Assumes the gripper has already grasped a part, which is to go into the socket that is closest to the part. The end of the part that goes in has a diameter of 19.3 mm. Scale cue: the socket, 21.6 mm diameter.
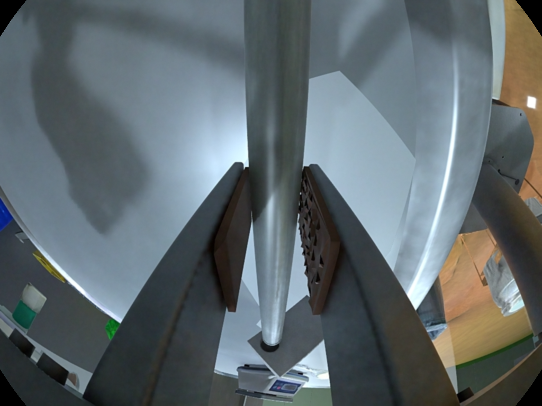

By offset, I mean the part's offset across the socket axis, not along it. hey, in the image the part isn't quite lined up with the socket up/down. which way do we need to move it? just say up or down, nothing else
down
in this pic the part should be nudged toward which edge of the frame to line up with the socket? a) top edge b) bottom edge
b
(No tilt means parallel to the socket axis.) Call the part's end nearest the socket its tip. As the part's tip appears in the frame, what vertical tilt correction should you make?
Tip tilted up
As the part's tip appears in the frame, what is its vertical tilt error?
Tip tilted down
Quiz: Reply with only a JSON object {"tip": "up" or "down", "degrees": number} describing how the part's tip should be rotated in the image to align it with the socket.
{"tip": "up", "degrees": 2}
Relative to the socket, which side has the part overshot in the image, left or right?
Right
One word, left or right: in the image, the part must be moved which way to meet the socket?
left
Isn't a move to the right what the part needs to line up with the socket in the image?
No
